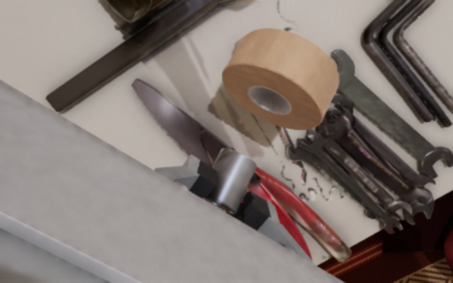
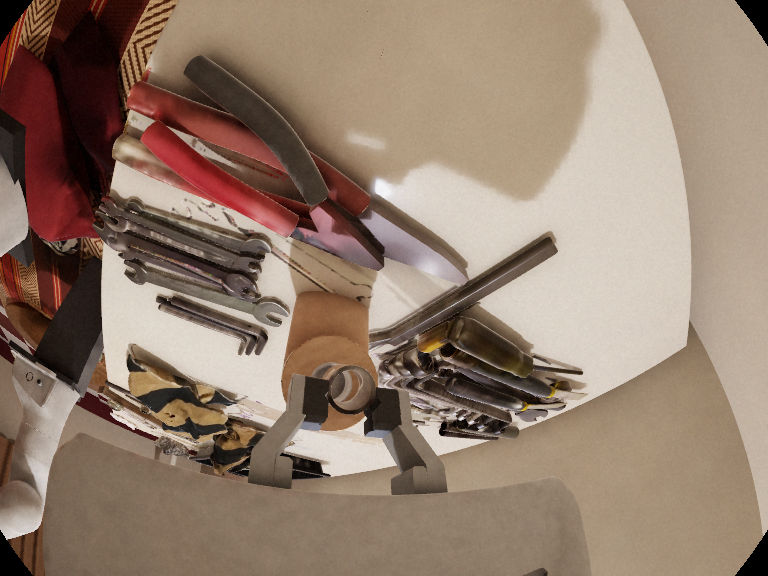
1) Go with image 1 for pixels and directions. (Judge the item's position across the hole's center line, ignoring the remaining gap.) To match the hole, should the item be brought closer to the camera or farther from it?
Closer
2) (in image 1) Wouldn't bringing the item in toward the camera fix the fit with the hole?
Yes
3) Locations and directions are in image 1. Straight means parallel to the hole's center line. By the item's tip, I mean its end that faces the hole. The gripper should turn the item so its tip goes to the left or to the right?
So the tip goes to the right.
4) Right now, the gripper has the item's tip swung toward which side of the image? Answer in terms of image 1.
Left
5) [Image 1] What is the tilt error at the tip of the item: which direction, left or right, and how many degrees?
Left, 3°
